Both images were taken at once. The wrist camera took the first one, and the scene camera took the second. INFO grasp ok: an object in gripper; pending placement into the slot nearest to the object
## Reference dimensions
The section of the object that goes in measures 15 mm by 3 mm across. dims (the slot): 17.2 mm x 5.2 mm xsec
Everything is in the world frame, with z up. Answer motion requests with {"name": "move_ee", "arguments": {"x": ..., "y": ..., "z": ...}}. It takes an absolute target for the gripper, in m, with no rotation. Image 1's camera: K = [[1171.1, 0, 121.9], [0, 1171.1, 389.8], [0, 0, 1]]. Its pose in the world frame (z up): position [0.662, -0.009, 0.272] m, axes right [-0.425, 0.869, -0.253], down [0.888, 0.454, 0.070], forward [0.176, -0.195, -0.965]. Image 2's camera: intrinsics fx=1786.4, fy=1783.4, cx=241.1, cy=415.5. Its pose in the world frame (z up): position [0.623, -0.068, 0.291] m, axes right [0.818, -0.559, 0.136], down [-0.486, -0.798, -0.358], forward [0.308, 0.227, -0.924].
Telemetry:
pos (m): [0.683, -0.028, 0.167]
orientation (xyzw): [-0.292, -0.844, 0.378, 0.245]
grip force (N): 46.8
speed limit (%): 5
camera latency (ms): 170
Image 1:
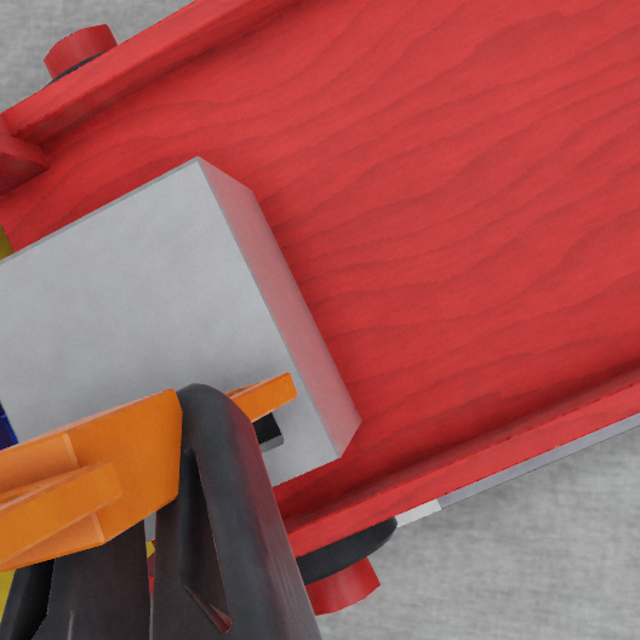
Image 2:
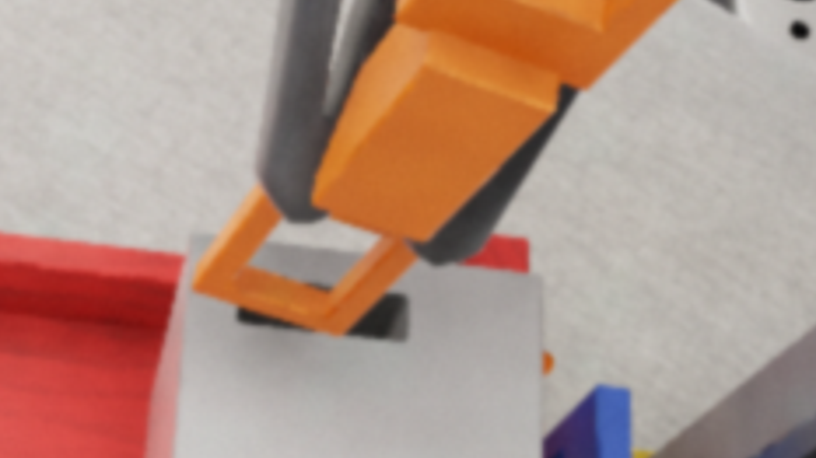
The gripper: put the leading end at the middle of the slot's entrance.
{"name": "move_ee", "arguments": {"x": 0.691, "y": -0.029, "z": 0.158}}
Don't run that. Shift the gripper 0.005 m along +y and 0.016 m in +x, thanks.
{"name": "move_ee", "arguments": {"x": 0.699, "y": -0.023, "z": 0.167}}
